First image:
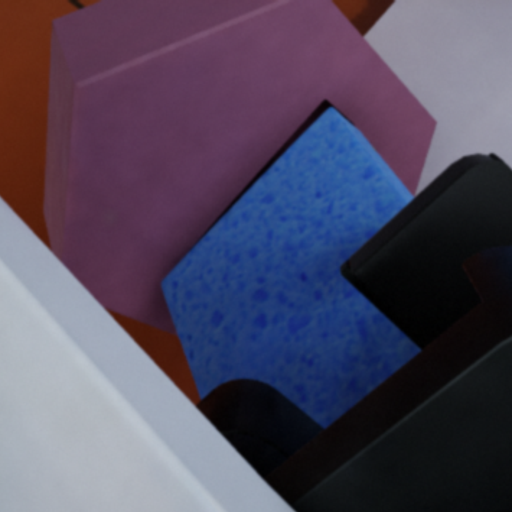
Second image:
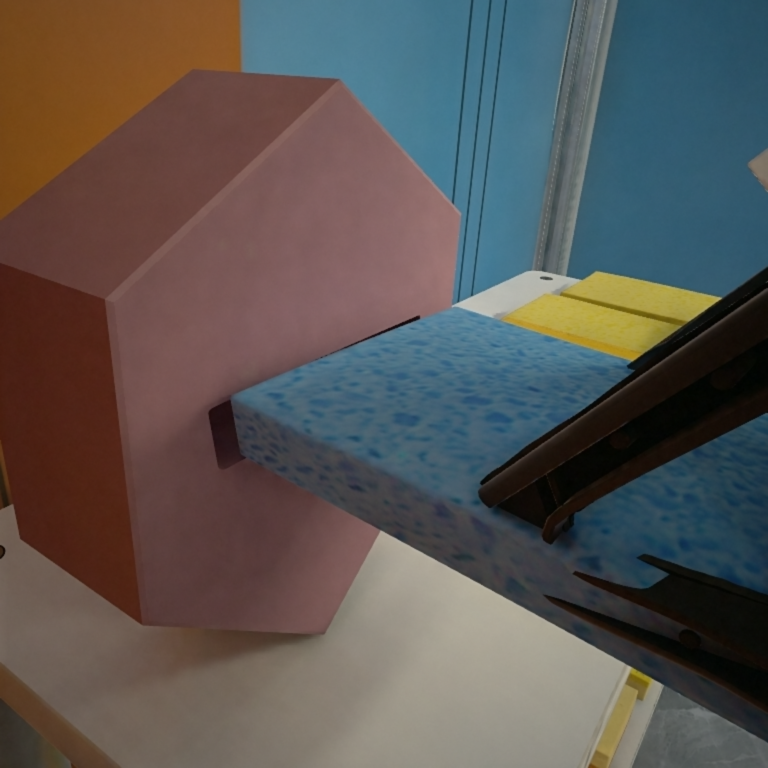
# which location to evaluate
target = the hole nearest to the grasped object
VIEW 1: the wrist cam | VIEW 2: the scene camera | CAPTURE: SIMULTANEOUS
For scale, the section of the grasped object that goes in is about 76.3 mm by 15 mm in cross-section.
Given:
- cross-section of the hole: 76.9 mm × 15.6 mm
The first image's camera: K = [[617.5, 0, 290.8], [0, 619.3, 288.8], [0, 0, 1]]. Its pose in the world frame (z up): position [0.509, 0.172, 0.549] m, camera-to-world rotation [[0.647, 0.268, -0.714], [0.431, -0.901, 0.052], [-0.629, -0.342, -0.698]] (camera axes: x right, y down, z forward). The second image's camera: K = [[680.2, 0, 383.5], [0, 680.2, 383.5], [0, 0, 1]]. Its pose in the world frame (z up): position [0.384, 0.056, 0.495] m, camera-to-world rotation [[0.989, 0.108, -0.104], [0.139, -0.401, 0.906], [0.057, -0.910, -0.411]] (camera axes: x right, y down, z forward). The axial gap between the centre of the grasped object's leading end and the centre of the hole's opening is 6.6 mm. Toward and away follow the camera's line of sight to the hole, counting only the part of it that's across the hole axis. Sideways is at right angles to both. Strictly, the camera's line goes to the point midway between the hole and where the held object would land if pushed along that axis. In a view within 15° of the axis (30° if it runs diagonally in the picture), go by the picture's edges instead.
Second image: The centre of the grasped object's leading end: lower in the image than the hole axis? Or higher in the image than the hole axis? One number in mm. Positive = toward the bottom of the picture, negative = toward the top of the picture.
-4.7

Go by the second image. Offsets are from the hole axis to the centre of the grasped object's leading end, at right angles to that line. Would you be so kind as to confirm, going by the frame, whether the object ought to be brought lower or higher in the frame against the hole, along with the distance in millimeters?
Lower, 4.7 mm

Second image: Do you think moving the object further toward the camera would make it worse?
Yes

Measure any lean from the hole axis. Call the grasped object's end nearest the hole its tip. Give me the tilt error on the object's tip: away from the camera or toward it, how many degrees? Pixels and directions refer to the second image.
Away from the camera, 2°

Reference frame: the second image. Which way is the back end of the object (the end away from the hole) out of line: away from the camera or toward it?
Toward it

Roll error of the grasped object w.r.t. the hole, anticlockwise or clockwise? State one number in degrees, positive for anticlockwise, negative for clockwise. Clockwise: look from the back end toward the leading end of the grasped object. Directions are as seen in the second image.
1
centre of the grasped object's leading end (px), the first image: (253, 208)
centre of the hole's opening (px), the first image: (256, 204)
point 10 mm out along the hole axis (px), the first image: (267, 222)
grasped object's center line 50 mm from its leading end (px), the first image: (315, 329)
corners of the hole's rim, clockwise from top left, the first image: (325, 97), (355, 125), (198, 294), (163, 277)
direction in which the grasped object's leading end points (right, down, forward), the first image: [-0.36, -0.69, 0.63]
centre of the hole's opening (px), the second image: (333, 382)
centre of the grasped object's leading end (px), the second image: (357, 368)
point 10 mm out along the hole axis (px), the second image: (367, 394)
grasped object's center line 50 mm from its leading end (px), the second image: (556, 448)
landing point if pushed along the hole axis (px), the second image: (334, 361)
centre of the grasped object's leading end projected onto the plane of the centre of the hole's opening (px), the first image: (245, 196)
